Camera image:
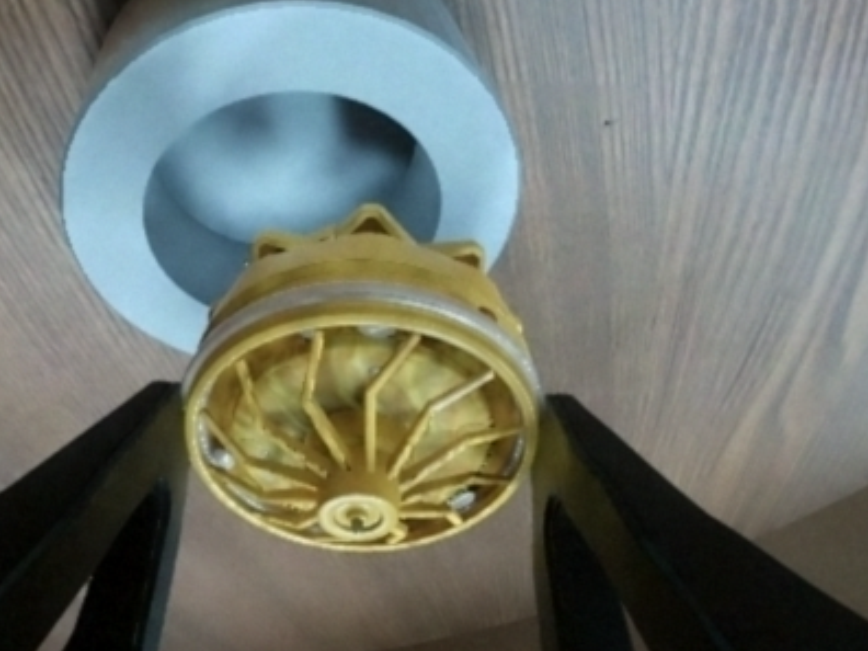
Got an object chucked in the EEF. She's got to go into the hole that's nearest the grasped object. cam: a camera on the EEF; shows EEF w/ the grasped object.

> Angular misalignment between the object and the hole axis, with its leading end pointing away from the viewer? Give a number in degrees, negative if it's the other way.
+11
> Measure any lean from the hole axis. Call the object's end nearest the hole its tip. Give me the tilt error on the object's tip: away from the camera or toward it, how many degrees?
Away from the camera, 11°
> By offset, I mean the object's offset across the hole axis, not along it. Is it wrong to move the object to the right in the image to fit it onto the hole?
Yes
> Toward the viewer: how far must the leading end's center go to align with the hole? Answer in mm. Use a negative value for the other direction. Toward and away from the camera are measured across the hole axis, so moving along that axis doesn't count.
+9.5
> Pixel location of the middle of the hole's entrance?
(293, 222)
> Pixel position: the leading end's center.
(364, 338)
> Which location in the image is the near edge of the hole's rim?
(272, 92)
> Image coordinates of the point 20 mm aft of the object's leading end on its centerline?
(360, 428)
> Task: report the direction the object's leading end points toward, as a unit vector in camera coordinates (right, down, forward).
[0.05, -0.44, 0.89]
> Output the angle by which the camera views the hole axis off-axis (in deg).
40
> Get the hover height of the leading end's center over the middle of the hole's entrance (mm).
19.9
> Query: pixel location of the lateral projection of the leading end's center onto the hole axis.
(301, 307)
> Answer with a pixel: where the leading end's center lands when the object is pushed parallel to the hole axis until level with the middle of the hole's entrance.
(349, 255)
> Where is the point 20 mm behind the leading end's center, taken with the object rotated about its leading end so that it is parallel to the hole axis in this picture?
(382, 442)
